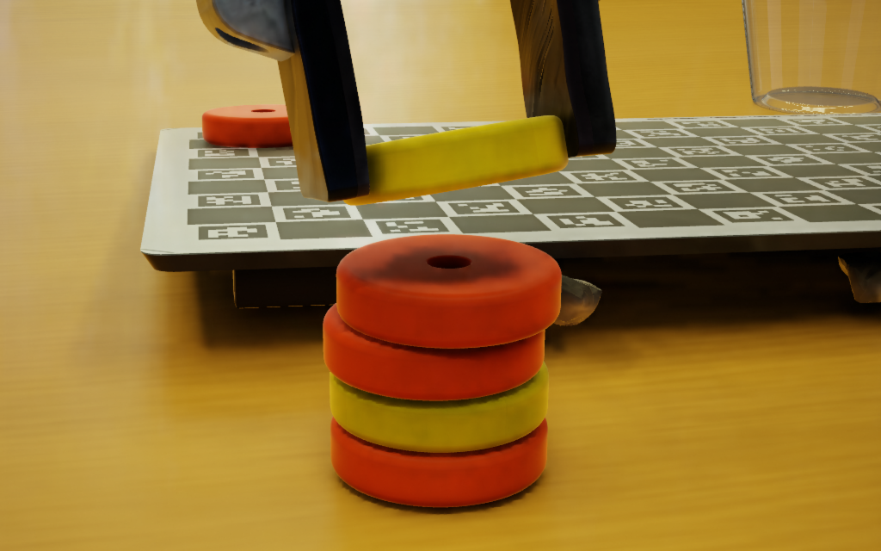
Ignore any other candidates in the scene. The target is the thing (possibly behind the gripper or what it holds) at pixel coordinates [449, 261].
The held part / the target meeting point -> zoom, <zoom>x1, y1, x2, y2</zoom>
<zoom>280, 40, 680, 440</zoom>
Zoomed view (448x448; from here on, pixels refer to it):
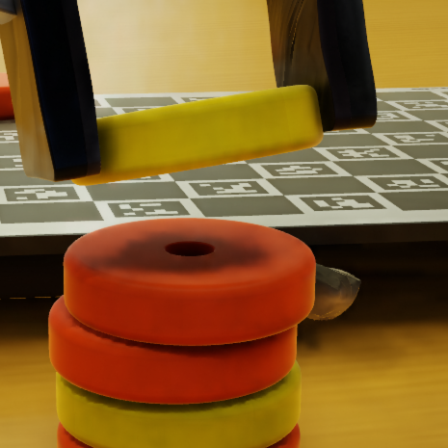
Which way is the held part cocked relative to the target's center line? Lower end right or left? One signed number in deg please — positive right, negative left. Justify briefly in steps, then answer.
Lower end at x=198, y=166
10 mm back along its center line: x=186, y=99
If it were straight, that would be at x=198, y=99
The difference has a component of 12.0 px left
At about 6.82 px/mm, that's 12.0 / 6.82 = 1.8 mm
Its top leans asin(1.8 / 10) = 10° that way, so its lower end points right
Final answer: 10
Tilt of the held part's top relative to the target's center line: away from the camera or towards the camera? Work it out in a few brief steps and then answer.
If it were straight, the held part would be seen about 76° from end-on
It's seen about 89° from end-on
Its top leans 89 - 76 = 13° away from the camera, so its lower end points towards the camera
Final answer: away
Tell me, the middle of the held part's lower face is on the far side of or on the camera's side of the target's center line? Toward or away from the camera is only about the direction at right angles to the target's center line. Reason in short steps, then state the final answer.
Lower end at x=198, y=166, target at x=189, y=248
Gap along the axis ≈ 13.0 mm
Pushed straight on, it lands at x=197, y=250
Its miss has a component of 2.0 px towards the camera
Scale that way ≈ 1.92 px/mm
Offset = 2.0 / 1.92 = 1.0 mm
Final answer: camera's side
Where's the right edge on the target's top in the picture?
x=315, y=249
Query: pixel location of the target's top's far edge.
x=190, y=214
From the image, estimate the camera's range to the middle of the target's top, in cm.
25.9 cm
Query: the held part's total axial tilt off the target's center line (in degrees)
16°
